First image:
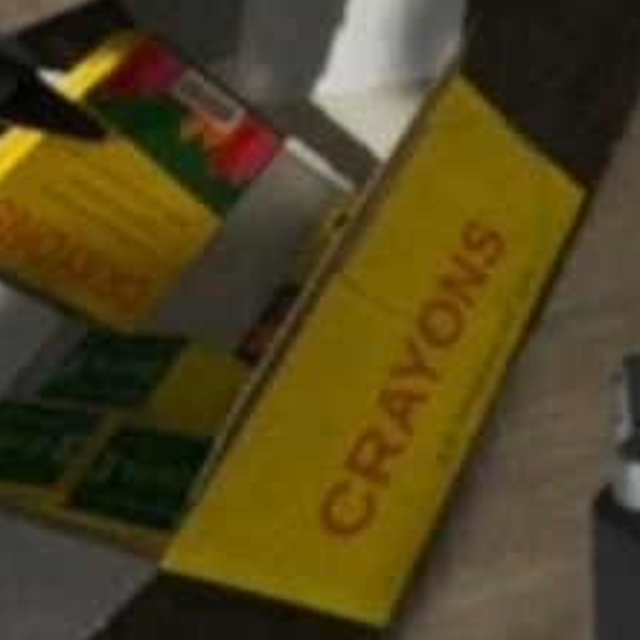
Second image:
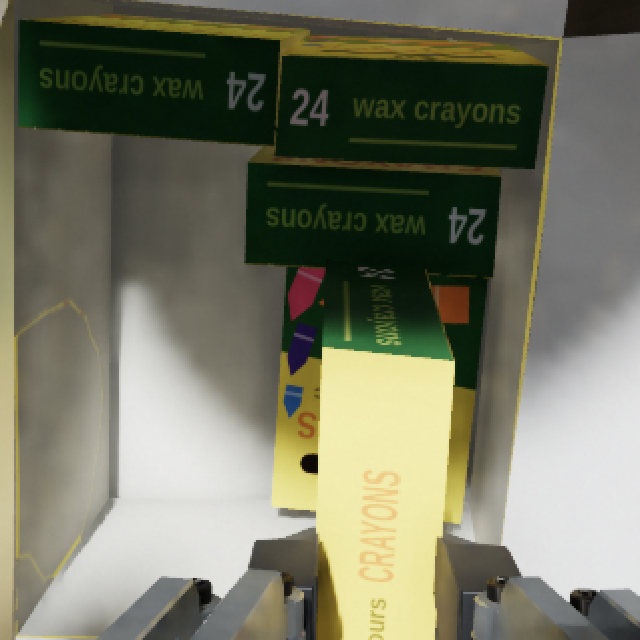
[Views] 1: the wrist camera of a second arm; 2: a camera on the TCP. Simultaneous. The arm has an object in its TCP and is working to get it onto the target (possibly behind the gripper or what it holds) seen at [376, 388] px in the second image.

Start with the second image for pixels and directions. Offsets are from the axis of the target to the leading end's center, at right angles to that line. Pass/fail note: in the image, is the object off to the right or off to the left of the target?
Off to the left

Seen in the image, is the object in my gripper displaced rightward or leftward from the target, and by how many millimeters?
Leftward, 2.7 mm

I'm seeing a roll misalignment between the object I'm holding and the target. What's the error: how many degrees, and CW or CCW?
2° CCW

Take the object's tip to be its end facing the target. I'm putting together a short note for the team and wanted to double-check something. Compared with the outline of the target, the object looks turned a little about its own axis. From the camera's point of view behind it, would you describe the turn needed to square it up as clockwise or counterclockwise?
Clockwise

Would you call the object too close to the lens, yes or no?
Yes

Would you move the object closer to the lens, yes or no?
No

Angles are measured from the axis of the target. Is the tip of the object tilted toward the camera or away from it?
toward

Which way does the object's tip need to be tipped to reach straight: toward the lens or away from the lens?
Away from the lens, by 3°.

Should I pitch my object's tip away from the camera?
Yes.
